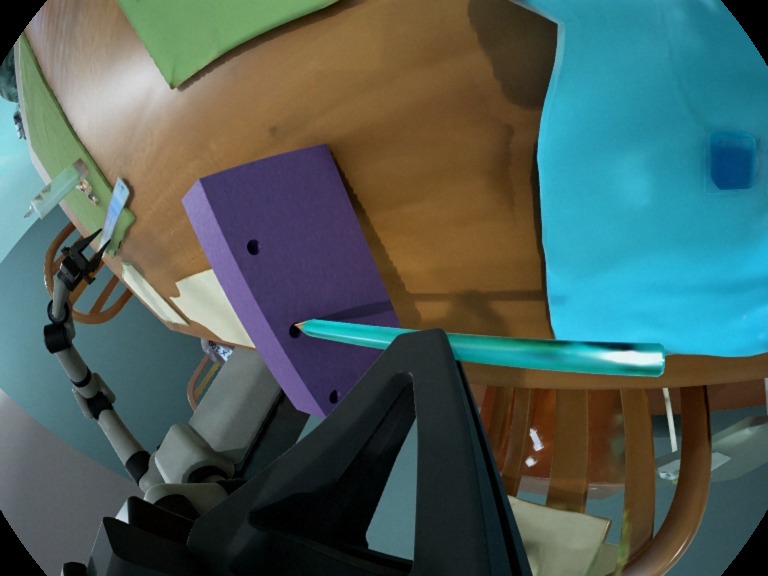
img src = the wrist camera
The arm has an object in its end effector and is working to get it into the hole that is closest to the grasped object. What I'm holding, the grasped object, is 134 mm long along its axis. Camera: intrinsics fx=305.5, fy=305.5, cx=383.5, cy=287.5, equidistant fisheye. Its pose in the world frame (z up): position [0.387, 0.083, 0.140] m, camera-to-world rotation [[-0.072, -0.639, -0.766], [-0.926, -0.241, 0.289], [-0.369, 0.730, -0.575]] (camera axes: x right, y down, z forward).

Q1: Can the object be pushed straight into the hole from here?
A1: Not yet. Tilt the object's rear end 4° up in the image and 4° farther from the camera, pivoting on its leading end. Move the object 2.4 mm down in the image and 1.6 mm farther from the camera. Then slide it straight in.

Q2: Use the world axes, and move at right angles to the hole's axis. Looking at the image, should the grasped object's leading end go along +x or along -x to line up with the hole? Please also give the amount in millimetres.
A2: 2.4 mm -x

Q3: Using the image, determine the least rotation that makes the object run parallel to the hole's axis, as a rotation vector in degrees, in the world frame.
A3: [5, 3, -1]

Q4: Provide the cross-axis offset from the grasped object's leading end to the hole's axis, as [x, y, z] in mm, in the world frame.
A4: [-2.4, -1.3, 1.0]

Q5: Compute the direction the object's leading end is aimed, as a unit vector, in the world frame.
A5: [-0.47, 0.87, -0.11]

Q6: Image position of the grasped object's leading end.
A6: (294, 324)

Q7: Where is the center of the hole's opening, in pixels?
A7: (296, 330)

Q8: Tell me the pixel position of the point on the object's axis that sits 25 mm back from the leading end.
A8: (327, 330)

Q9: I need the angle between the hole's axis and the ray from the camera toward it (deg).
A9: 35

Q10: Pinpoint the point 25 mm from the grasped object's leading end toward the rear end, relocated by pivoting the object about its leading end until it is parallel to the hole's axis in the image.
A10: (331, 325)

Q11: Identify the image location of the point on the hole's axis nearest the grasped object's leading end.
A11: (297, 330)

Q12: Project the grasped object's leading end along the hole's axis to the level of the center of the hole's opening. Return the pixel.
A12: (293, 324)
